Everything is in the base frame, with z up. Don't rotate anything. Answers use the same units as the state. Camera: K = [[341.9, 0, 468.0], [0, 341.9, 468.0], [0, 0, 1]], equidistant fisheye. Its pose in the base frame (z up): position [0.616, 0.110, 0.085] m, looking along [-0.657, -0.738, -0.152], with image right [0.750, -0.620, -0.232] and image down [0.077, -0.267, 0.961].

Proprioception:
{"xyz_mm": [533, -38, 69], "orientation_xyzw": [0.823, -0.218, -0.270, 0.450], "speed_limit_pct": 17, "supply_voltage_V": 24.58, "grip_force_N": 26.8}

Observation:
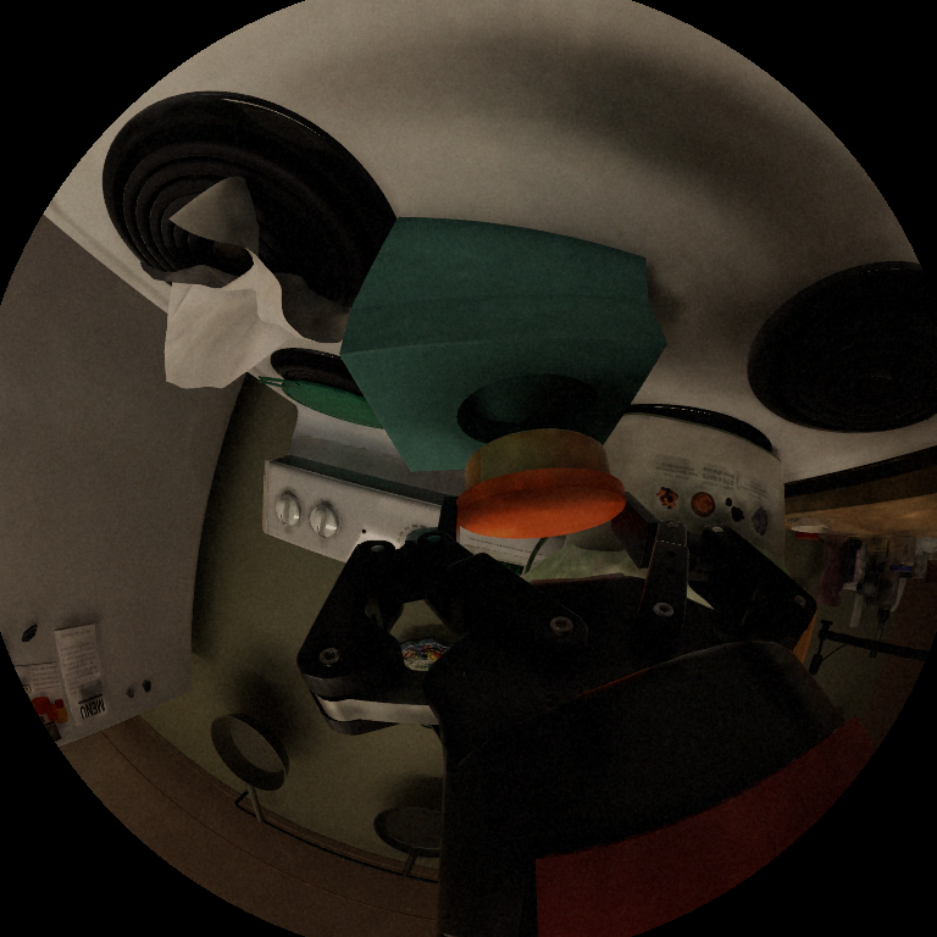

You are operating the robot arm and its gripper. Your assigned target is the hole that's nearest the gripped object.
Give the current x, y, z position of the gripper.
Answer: [533, -38, 69]
